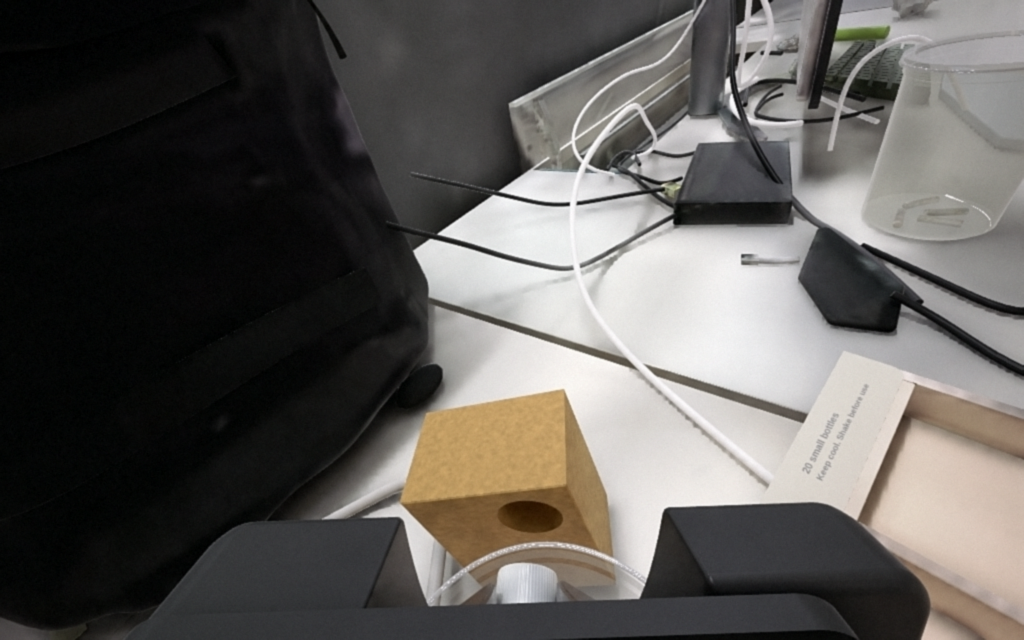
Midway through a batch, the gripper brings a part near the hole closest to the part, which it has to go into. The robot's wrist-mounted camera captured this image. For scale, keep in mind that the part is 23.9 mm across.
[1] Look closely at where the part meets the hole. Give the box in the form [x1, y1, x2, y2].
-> [460, 460, 640, 640]
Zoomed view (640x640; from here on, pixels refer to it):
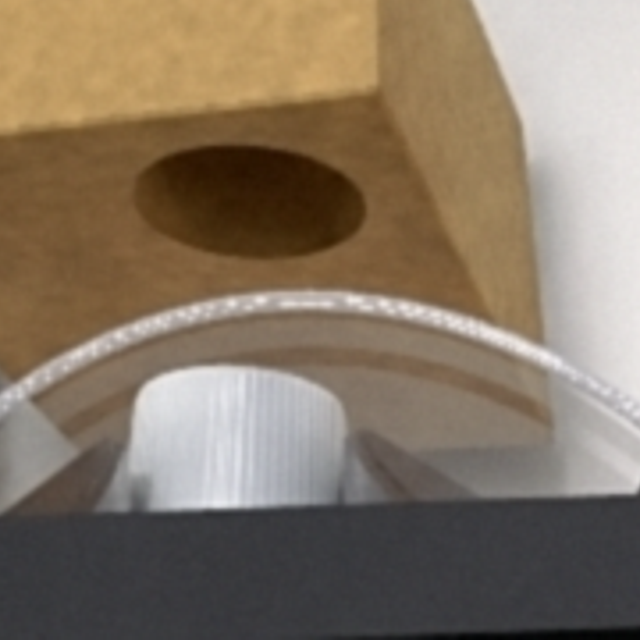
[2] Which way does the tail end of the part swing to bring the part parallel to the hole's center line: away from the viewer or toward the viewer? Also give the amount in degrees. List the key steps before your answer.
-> If it were straight, the part would be seen about 70° from end-on
It's seen about 71° from end-on
Its tail end leans 71 - 70 = 1° away from the viewer, so its leading end points toward the viewer
=> 1° toward
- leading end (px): [240, 404]
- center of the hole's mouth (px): [248, 204]
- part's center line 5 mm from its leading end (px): [238, 461]
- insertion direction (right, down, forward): [0.08, -0.63, 0.78]
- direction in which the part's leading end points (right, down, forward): [0.07, -0.63, 0.77]
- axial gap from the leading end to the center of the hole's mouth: 20.9 mm
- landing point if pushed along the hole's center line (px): [249, 197]
